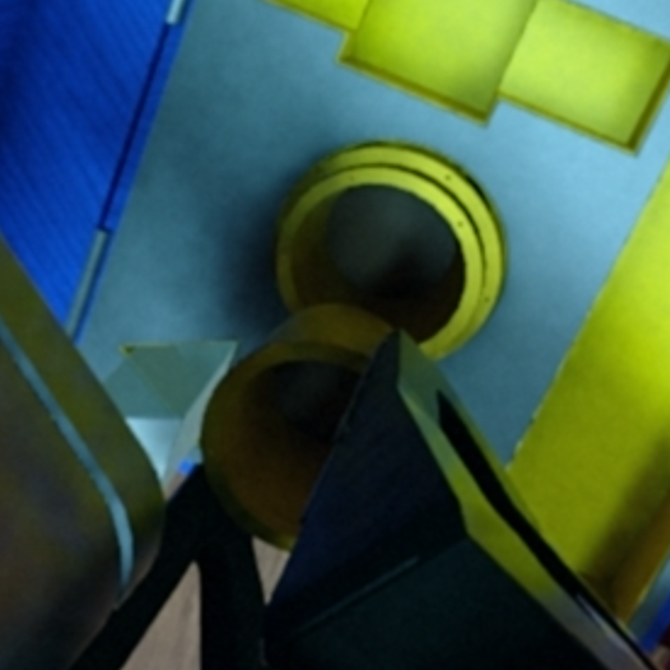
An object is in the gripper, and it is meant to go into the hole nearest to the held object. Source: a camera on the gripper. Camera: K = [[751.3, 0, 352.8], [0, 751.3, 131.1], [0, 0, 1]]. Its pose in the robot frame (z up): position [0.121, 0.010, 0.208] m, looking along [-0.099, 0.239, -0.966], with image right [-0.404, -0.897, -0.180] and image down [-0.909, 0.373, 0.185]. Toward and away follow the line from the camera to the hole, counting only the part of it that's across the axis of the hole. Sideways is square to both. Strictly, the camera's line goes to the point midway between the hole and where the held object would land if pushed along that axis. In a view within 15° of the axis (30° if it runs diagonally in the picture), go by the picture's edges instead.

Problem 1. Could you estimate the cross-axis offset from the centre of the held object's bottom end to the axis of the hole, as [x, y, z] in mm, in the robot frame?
[14.2, -12.7, 0.0]
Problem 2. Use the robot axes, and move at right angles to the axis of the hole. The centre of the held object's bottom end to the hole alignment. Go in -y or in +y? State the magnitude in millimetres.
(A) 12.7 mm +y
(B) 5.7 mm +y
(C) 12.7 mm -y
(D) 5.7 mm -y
C
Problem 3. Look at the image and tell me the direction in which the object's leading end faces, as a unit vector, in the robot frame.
[-0.02, 0.06, -1.00]
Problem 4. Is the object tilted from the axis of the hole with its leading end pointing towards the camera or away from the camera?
away
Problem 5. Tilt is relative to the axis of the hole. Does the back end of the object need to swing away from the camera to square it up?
Yes
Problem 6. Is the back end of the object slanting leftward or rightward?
It slants rightward.
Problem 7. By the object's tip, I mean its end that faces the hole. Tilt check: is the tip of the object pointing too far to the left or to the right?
left
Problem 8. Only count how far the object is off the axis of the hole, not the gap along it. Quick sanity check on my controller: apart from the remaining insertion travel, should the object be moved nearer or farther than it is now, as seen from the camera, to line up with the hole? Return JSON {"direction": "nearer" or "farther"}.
{"direction": "nearer"}
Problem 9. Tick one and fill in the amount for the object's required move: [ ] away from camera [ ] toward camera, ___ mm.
Toward camera, 19.0 mm
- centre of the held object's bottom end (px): [337, 376]
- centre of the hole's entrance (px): [376, 269]
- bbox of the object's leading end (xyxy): [262, 302, 414, 448]
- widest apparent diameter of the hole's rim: 180 px
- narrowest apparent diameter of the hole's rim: 165 px
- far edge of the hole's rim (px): [346, 344]
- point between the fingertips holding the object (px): [310, 422]
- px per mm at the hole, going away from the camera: 3.9
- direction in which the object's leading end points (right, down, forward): [0.13, -0.14, 0.98]
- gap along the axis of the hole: 19.5 mm
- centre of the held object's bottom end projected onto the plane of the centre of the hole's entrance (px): [353, 336]
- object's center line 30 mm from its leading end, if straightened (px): [305, 457]
